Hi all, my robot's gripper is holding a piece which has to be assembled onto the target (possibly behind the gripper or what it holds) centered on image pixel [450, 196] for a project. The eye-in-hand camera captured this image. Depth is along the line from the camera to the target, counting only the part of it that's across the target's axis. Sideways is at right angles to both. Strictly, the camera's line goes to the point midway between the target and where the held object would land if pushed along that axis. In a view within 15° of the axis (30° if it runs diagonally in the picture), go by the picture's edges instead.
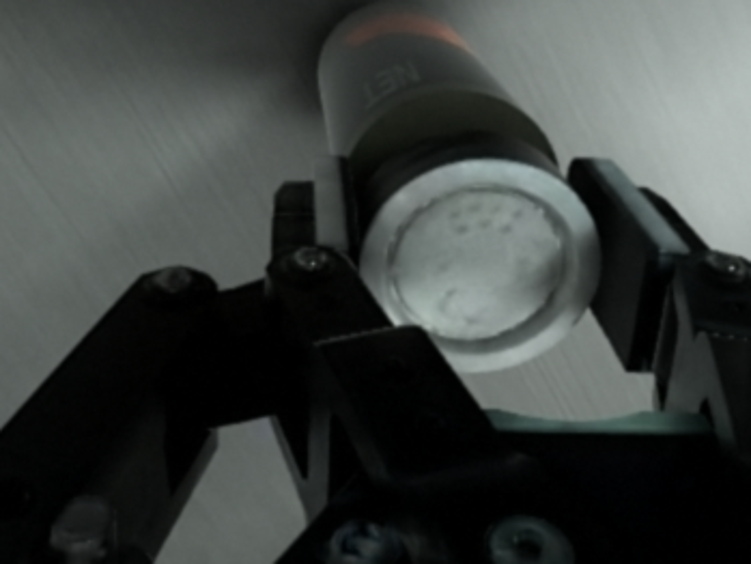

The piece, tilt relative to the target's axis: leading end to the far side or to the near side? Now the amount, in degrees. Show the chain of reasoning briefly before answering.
Leading end at (463,234)
10 mm back along its center line: (474,263)
If it were straight, that would be at (474,260)
The difference has a component of 3.5 px to the far side
At about 5.33 px/mm, that's 3.5 / 5.33 = 0.7 mm
Its back end leans asin(0.7 / 10) = 4° that way, so its leading end points to the near side
Answer: Near side, 4°
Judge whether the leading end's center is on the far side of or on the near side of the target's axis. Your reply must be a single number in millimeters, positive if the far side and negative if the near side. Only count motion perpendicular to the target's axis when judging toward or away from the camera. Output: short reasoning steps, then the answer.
Leading end at (463,234), target at (450,196)
Gap along the axis ≈ 5.1 mm
Pushed straight on, it lands at (457,222)
Its miss has a component of 26.6 px to the far side
Scale that way ≈ 4.98 px/mm
Offset = 26.6 / 4.98 = 5.3 mm
Answer: 5.3
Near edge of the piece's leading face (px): (421,139)
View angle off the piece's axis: 32°
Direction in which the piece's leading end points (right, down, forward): [-0.01, -0.35, 0.94]
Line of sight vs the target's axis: 25°
